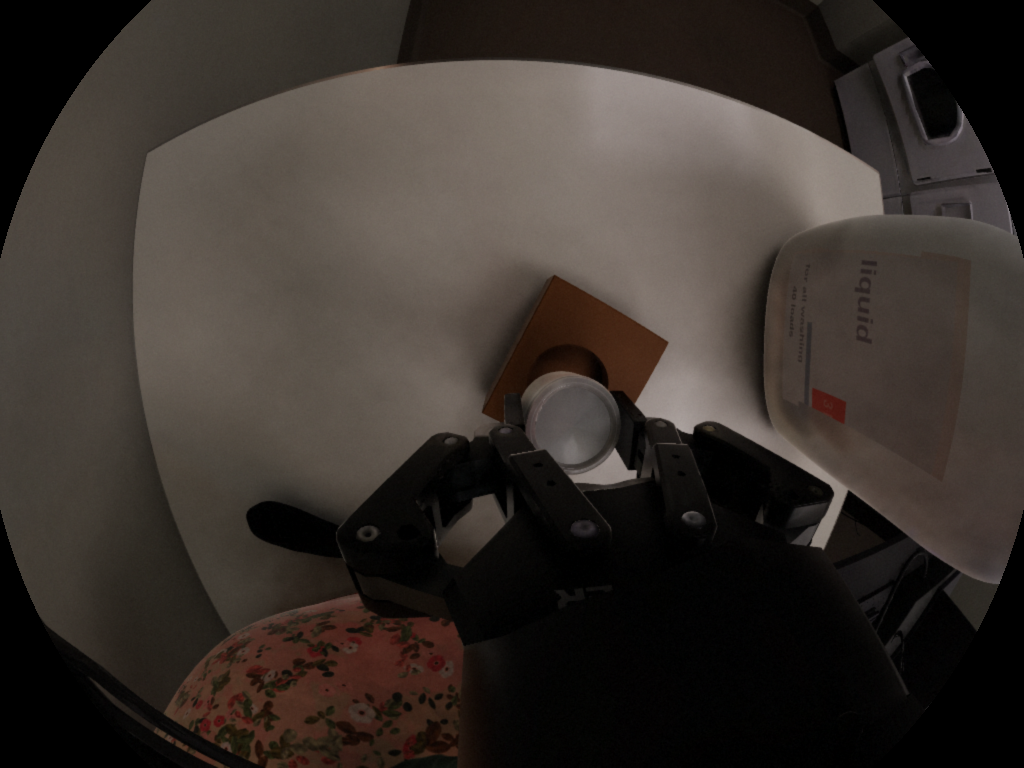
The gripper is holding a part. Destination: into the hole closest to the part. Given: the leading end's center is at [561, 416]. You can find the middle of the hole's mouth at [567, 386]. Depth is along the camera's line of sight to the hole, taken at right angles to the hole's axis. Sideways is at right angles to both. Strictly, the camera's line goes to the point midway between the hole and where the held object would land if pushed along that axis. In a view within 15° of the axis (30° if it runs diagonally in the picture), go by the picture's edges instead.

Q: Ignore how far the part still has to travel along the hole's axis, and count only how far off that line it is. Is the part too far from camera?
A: Yes
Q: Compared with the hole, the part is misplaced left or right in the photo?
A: Left
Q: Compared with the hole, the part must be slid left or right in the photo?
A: Right
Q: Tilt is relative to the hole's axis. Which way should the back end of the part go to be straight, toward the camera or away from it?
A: Away from the camera, by 6°.
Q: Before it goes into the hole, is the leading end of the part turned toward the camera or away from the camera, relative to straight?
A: away
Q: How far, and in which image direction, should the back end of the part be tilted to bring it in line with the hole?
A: 4° to the left
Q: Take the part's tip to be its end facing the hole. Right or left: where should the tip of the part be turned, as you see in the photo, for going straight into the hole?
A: right
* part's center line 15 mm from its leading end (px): [566, 423]
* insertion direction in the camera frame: [-0.01, -0.22, 0.97]
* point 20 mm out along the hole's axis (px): [573, 395]
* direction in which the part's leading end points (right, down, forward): [-0.02, -0.11, 0.99]
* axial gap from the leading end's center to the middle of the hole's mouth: 23.4 mm
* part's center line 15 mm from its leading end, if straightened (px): [566, 427]
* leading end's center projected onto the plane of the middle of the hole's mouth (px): [556, 403]
